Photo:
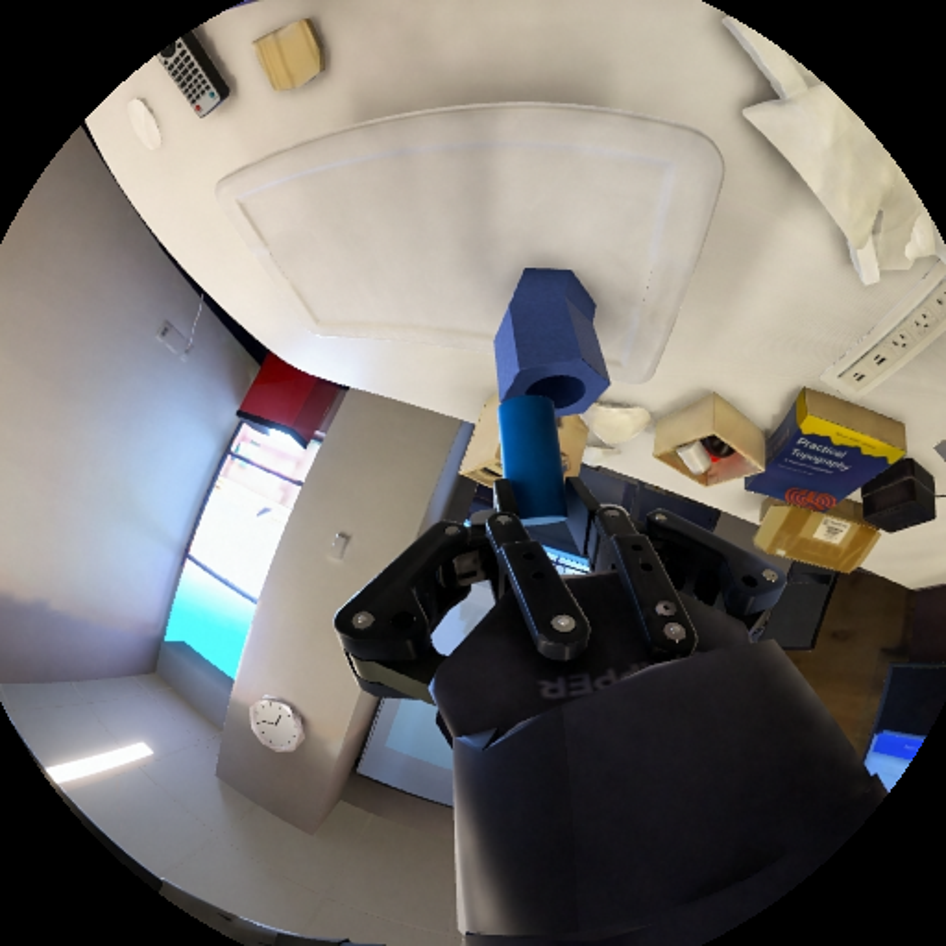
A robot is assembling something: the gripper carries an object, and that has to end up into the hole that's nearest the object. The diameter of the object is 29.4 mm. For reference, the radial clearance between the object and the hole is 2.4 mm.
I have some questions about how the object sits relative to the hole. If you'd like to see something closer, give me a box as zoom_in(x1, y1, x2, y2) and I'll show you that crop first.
zoom_in(380, 340, 620, 580)
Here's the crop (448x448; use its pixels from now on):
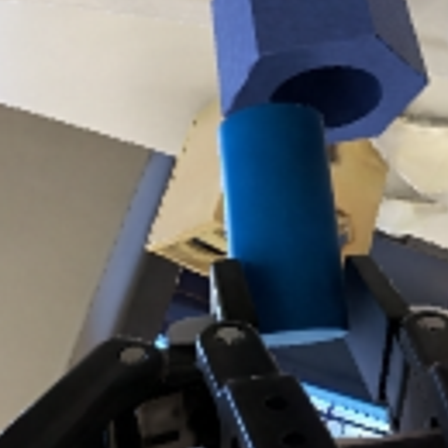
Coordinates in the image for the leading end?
(270, 125)
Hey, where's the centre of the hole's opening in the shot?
(326, 100)
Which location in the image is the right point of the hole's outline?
(382, 92)
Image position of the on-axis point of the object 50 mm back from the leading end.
(289, 303)
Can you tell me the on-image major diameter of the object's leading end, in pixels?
105 px
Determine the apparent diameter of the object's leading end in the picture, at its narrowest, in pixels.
44 px
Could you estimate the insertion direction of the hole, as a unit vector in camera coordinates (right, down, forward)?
[-0.04, -0.93, 0.37]
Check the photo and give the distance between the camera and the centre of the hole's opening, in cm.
20.2 cm
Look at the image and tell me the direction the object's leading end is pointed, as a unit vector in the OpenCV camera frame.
[-0.05, -0.96, 0.26]
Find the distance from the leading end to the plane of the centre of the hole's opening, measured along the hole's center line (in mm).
11 mm
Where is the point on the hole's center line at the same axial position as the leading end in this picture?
(332, 132)
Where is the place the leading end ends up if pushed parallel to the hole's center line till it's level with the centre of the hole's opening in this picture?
(266, 92)
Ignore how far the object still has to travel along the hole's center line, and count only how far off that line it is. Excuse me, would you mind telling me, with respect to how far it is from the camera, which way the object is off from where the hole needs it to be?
Too near the camera
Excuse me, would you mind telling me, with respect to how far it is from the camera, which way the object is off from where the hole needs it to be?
Too near the camera
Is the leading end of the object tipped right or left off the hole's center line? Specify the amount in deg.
right, 1°
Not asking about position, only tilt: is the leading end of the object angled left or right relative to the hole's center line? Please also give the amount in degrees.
right, 1°
